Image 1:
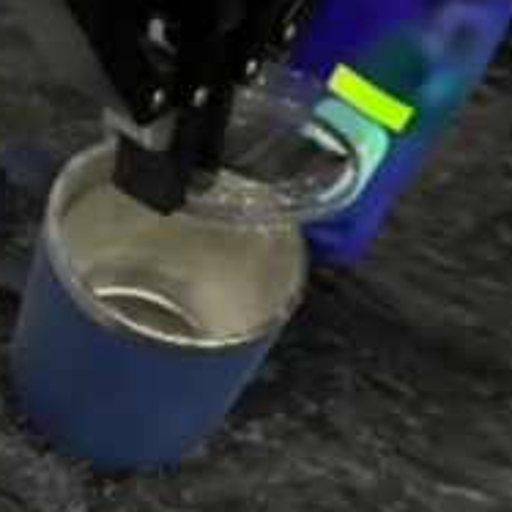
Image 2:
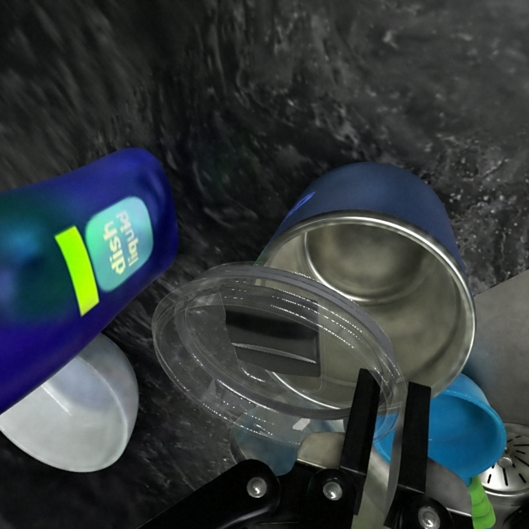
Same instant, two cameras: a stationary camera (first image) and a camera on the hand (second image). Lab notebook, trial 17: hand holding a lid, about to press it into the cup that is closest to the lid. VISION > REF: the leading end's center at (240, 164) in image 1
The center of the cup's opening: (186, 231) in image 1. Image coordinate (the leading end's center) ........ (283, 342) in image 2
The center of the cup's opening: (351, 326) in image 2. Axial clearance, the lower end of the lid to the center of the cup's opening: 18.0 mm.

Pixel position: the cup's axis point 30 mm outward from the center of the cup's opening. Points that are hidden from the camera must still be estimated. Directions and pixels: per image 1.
(212, 173)
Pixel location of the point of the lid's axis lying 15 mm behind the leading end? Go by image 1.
(243, 125)
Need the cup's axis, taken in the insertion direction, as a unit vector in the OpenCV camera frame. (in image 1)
[-0.41, 0.53, 0.74]
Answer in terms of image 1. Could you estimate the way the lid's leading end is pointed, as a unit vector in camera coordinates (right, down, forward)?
[-0.16, 0.76, 0.64]
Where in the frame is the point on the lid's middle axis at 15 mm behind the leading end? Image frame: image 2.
(270, 376)
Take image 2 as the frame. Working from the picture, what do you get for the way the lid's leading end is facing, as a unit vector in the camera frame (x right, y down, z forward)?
[0.33, -0.67, 0.67]
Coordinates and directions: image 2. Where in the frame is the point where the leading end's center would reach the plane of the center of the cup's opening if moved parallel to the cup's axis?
(293, 317)
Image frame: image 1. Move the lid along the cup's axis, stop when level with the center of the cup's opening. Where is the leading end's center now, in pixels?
(224, 198)
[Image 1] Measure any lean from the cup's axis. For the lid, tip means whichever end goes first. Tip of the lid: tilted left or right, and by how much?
Right by 17.4°
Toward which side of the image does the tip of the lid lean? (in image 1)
Right
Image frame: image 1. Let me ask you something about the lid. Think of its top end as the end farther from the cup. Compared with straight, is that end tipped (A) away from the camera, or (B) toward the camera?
A
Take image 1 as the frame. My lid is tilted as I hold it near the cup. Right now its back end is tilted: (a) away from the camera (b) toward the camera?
a
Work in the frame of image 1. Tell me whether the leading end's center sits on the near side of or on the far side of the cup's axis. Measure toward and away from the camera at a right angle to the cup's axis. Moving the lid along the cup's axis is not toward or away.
far side
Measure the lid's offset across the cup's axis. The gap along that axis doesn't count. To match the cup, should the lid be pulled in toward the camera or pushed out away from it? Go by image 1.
Pulled in
